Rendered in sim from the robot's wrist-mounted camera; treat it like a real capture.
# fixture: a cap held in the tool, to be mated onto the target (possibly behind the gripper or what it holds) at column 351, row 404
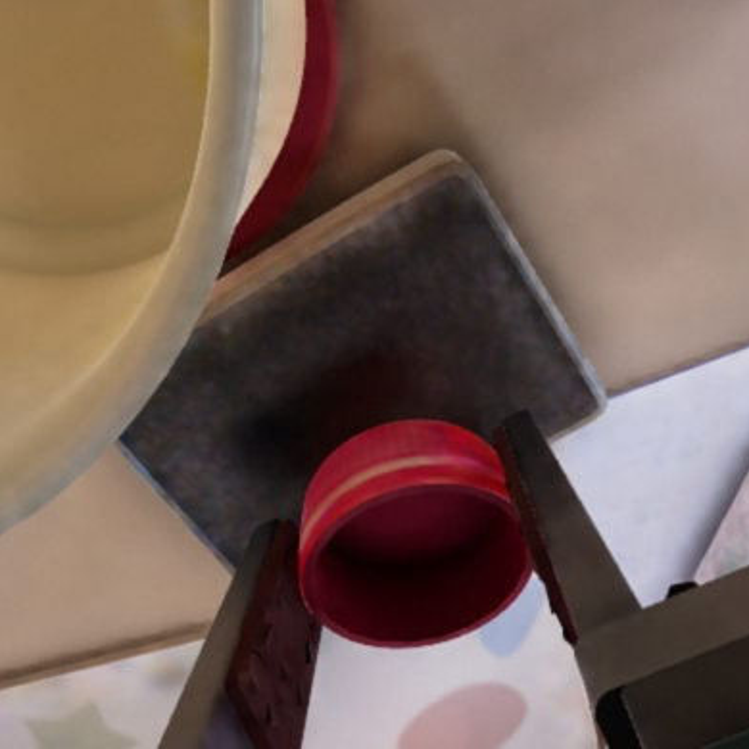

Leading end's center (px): (406, 495)
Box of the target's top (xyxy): [64, 147, 615, 615]
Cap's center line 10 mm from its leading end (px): (414, 537)
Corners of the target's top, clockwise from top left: (64, 396), (460, 147), (615, 412), (261, 615)
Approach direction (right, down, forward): [-0.08, -0.29, 0.95]
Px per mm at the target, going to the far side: 4.5
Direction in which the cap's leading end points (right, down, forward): [-0.14, -0.44, 0.89]
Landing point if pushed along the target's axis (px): (402, 469)
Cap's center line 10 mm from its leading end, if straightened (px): (411, 530)
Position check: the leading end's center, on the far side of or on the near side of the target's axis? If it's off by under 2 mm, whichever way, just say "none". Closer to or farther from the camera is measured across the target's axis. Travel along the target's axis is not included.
Far side
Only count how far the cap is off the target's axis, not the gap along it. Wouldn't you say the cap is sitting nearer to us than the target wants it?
No
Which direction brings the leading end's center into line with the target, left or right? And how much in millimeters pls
9 mm left
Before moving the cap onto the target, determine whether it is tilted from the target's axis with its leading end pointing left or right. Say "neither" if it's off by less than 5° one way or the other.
neither
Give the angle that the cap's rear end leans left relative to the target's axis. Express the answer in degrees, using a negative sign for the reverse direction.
-3
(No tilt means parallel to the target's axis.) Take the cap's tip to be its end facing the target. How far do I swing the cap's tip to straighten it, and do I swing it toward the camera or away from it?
10°, away from the camera
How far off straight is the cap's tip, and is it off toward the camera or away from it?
10°, toward the camera
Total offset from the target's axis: 18 mm
